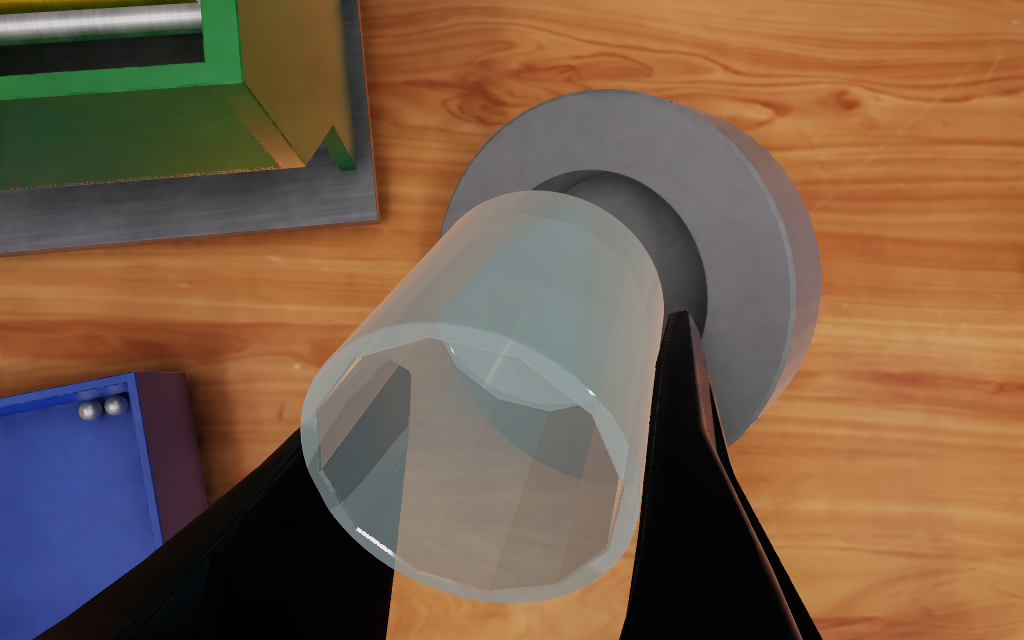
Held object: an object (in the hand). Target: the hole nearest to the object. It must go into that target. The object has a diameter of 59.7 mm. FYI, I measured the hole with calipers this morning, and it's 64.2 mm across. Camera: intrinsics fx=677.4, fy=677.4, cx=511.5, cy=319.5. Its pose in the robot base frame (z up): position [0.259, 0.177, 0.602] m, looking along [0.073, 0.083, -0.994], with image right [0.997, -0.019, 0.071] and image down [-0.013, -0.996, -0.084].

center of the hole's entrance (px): [586, 295]
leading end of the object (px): [542, 305]
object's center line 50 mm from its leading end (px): [487, 423]
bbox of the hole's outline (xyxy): [486, 169, 707, 413]
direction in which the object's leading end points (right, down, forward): [0.25, -0.46, 0.85]
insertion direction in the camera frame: [0.55, -0.15, 0.82]
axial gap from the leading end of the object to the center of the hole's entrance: 12.8 mm
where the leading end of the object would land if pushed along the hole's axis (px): [567, 299]
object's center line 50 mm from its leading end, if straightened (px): [407, 340]
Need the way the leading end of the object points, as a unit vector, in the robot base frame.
[0.31, 0.53, -0.79]
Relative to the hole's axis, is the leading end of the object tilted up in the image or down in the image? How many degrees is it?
up, 22°
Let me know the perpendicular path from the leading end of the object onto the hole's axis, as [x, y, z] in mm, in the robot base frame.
[4.4, 0.6, 3.7]
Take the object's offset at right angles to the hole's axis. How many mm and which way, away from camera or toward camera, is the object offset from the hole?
5.8 mm away from the camera.
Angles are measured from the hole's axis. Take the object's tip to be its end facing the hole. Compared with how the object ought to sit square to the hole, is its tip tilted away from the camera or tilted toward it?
Away from the camera
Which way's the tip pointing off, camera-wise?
Away from the camera.
